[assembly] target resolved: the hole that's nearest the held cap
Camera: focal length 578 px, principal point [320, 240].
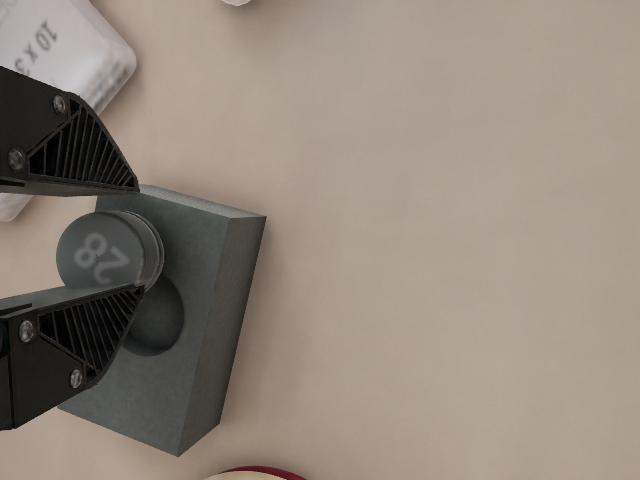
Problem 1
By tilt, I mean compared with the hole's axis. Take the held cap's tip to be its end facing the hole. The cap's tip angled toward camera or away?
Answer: away
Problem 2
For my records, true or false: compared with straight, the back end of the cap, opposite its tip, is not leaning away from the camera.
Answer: True
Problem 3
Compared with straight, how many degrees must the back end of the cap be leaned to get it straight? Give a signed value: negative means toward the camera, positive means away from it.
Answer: +12°
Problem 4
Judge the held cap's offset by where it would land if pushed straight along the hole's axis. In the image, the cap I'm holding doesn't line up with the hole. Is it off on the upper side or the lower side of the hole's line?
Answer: upper
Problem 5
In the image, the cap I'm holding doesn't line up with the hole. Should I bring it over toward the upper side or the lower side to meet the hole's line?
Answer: lower
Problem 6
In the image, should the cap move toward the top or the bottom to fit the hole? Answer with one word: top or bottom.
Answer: bottom
